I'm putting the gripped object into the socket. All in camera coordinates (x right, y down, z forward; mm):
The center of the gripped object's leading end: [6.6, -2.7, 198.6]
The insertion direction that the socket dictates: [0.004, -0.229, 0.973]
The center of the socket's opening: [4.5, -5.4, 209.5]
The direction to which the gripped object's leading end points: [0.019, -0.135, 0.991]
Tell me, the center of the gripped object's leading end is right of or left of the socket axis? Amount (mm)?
2 mm right
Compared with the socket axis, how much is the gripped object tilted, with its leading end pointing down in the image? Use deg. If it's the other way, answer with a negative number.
5.5
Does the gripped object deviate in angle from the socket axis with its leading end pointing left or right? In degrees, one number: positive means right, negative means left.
0.9
